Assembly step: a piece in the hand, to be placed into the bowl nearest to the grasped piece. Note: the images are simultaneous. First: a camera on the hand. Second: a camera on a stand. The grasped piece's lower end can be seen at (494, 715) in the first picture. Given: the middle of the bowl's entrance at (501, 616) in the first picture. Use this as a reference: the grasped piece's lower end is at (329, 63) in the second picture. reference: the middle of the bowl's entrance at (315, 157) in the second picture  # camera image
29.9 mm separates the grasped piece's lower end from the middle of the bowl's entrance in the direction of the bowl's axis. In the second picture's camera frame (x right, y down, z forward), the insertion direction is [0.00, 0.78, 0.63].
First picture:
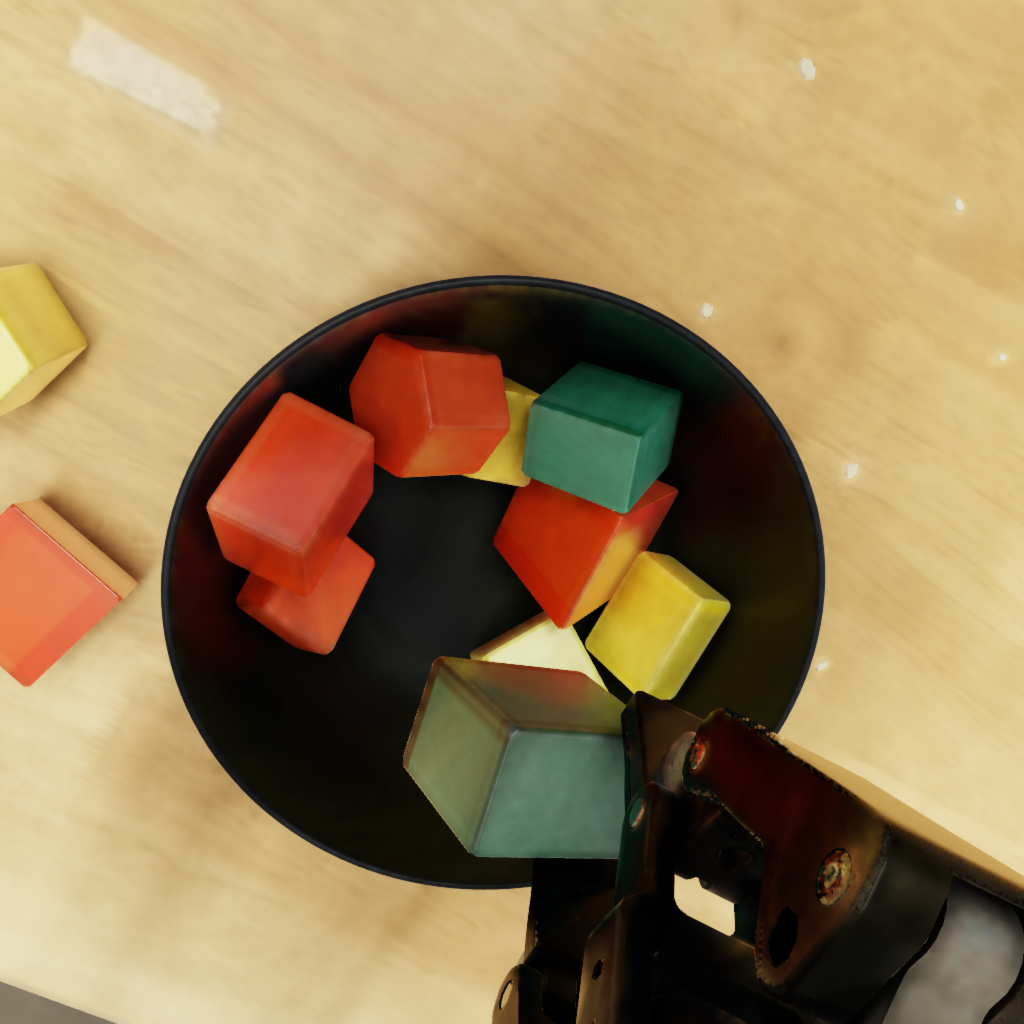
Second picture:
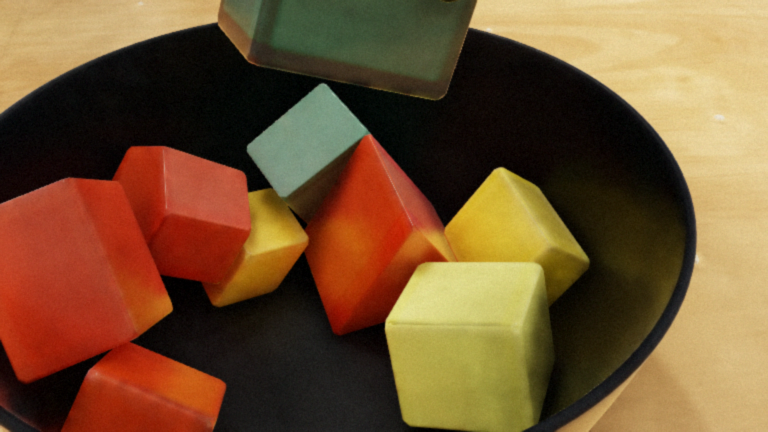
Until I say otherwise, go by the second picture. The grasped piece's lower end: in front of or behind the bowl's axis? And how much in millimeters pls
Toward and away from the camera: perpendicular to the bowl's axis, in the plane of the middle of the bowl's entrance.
in front, 11.2 mm

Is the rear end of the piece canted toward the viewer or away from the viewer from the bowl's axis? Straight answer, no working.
away

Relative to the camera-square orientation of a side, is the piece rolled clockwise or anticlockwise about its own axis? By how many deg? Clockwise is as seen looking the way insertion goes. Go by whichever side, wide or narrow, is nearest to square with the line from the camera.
anticlockwise, 24 degrees
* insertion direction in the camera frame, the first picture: [-0.07, -0.31, 0.95]
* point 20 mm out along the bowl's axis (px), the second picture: (310, 81)
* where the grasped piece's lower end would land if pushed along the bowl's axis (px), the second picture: (335, 184)
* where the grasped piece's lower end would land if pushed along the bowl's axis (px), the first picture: (488, 656)

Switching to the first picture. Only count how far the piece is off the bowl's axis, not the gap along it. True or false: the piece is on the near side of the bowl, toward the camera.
False
